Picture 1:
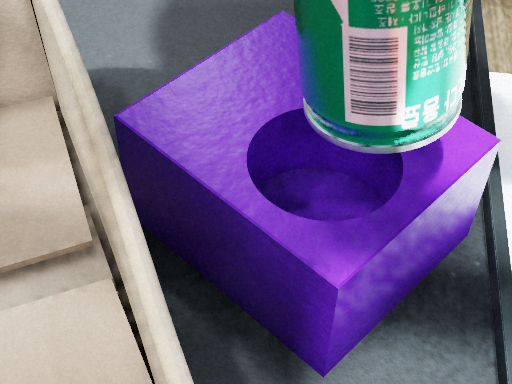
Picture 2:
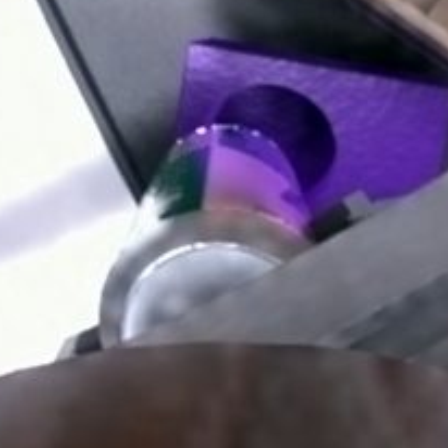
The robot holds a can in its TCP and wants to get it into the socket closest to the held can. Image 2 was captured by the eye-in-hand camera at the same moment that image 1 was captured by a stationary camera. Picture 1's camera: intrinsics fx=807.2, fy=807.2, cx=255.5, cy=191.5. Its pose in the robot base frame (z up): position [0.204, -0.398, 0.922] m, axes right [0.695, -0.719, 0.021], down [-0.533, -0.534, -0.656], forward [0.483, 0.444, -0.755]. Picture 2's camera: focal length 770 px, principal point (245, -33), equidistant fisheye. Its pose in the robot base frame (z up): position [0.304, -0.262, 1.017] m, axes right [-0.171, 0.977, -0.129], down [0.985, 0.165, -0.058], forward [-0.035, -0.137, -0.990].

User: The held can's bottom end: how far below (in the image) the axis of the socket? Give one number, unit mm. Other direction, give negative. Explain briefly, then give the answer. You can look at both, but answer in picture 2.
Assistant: Leading end at (225, 192), socket at (266, 152)
Gap along the axis ≈ 26.4 mm
Pushed straight in, it lands at (235, 177)
Its miss has a component of 26.2 px toward the bottom of the picture
Scale that way ≈ 2.41 px/mm
Offset = 26.2 / 2.41 = 10.9 mm
Answer: 10.9

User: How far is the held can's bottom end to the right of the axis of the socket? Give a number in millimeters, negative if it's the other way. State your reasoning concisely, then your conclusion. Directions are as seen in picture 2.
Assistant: Leading end at (225, 192), socket at (266, 152)
Gap along the axis ≈ 26.4 mm
Pushed straight in, it lands at (235, 177)
Its miss has a component of 31.5 px to the left
Scale that way ≈ 2.48 px/mm
Offset = 31.5 / 2.48 = 12.7 mm
Answer: -12.7

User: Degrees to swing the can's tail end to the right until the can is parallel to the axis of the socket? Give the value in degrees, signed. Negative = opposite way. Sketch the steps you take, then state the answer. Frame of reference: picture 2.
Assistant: Leading end at (225, 192)
50 mm back along its center line: (223, 228)
If it were straight, that would be at (200, 229)
The difference has a component of 23.5 px to the right
At about 3.22 px/mm, that's 23.5 / 3.22 = 7.3 mm
Its tail end leans asin(7.3 / 50) = 8° that way, so its leading end points to the left
Answer: -8
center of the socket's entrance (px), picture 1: (324, 160)
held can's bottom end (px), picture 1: (381, 102)
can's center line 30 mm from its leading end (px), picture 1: (381, 25)
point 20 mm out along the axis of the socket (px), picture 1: (329, 119)
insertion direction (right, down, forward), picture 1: [-0.02, 0.66, 0.75]
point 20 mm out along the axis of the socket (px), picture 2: (261, 161)
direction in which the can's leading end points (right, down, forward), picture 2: [-0.02, 0.07, 1.00]
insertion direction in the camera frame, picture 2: [0.13, 0.06, 0.99]
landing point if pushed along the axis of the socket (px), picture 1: (371, 157)
